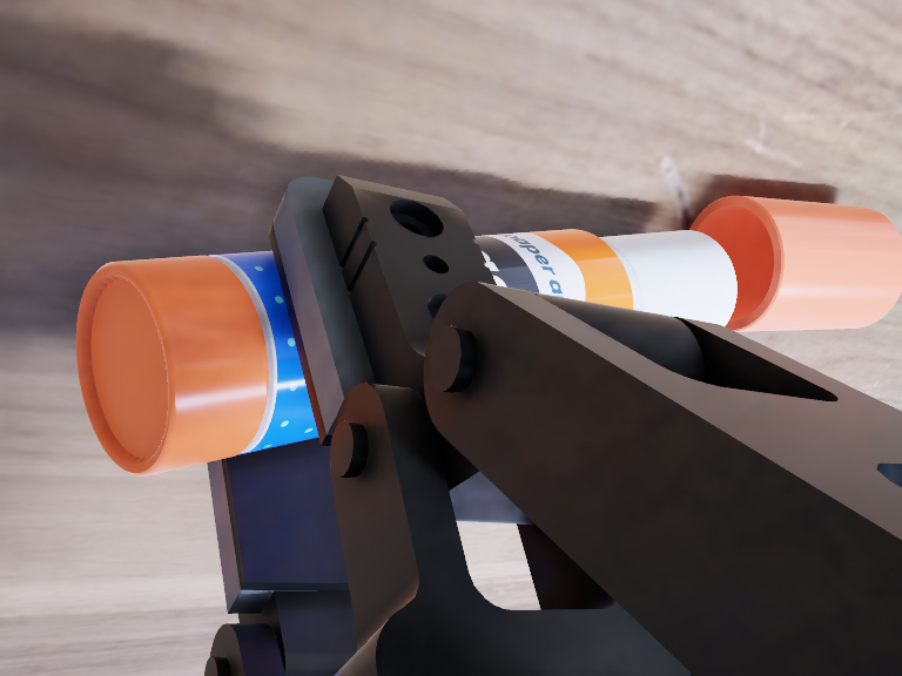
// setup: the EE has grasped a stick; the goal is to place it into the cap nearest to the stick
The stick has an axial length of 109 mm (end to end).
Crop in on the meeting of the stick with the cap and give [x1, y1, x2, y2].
[510, 100, 890, 480]
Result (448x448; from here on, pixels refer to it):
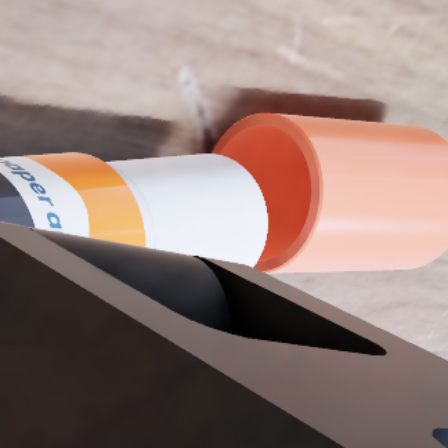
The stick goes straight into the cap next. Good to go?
Not yet. Swing the stick's rear end 5° toward the top of the picture and 11° away from the viewer, pivoting on its leading end. Move the stick 4.4 mm toward the top of the picture and 2.1 mm toward the viewer. Then push it straight in.
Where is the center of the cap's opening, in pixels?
(257, 193)
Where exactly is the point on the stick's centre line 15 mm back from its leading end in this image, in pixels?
(150, 229)
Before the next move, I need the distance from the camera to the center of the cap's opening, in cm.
19.6 cm
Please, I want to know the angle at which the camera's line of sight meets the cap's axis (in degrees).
43
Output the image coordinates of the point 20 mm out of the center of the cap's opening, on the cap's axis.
(161, 190)
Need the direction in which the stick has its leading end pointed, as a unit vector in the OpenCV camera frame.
[0.73, -0.12, 0.67]
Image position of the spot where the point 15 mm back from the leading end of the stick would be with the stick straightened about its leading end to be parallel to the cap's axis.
(135, 219)
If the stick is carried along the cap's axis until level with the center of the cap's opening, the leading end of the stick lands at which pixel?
(246, 221)
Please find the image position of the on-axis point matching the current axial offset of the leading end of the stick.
(220, 192)
